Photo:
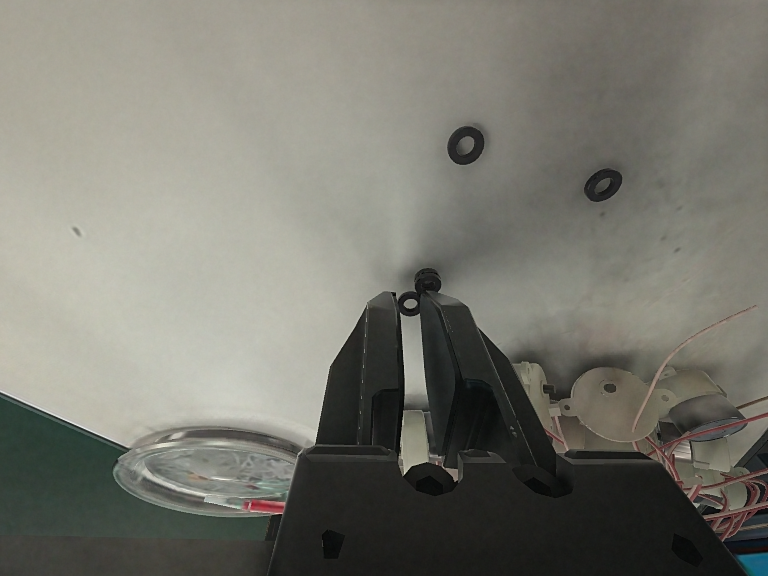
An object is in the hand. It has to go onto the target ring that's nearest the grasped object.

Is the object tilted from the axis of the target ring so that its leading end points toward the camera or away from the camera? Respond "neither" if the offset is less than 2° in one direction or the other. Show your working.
If it were straight, the object would be seen about 43° from end-on
It's seen about 30° from end-on
Its rear end leans 43 - 30 = 13° toward the camera, so its leading end points away from the camera
Answer: away
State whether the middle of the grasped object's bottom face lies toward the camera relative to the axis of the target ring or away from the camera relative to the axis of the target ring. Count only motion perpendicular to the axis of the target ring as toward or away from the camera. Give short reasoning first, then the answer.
Leading end at (410, 302), target ring at (428, 286)
Gap along the axis ≈ 2.3 mm
Pushed straight on, it lands at (409, 298)
Its miss has a component of 8.6 px away from the camera
Scale that way ≈ 2.08 px/mm
Offset = 8.6 / 2.08 = 4.1 mm
Answer: away
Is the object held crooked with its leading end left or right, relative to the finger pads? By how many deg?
Unclear from this view: somewhere between 27° left and 13° right. I'd look again from closer, or from another side.
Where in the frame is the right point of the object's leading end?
(423, 300)
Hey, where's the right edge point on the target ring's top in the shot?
(441, 284)
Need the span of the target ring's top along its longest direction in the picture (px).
27
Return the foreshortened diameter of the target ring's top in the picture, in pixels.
20
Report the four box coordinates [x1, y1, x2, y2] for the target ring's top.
[414, 276, 441, 296]
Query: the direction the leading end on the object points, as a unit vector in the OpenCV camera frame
[0.01, -0.45, 0.89]
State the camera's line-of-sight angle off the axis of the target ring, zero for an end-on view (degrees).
41
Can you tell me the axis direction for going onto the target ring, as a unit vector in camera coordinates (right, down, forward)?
[-0.02, -0.65, 0.76]
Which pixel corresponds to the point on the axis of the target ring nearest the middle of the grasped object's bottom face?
(429, 290)
